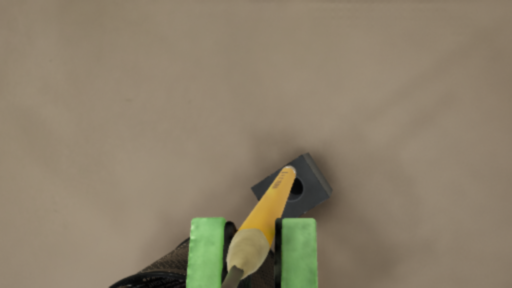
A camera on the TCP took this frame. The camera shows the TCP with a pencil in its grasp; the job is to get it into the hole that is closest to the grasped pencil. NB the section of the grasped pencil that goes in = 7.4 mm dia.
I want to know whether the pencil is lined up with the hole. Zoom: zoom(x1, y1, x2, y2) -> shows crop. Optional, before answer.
zoom(250, 110, 360, 220)
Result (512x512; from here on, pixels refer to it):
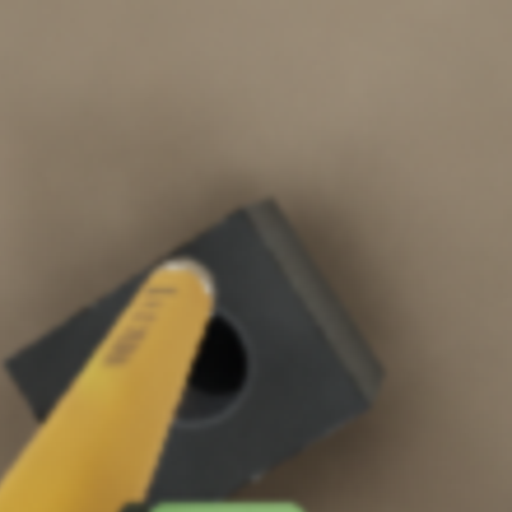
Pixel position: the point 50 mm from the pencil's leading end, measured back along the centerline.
(155, 340)
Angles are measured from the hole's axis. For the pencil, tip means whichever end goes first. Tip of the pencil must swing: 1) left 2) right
2
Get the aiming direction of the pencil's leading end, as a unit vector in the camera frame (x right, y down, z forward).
[0.11, -0.03, 0.99]
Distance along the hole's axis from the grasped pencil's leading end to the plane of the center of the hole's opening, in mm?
Can't tell exactly from nearly end-on: about 0 to 14 mm. A side view would help.
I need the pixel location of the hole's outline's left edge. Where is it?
(132, 362)
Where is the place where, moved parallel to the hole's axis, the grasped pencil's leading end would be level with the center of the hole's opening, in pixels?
(189, 285)
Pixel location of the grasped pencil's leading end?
(182, 289)
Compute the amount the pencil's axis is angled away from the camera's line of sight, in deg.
6 degrees
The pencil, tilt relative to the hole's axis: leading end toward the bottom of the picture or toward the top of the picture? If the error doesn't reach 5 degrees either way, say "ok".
ok
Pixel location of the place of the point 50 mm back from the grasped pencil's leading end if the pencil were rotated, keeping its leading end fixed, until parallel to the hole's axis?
(106, 331)
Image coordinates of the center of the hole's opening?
(190, 364)
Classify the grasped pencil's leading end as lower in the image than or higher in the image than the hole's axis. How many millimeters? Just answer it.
Higher, 8.7 mm
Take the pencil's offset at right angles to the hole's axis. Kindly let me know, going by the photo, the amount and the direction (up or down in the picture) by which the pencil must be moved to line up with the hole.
Down, 8.7 mm
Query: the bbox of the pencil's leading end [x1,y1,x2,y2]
[152, 258, 213, 320]
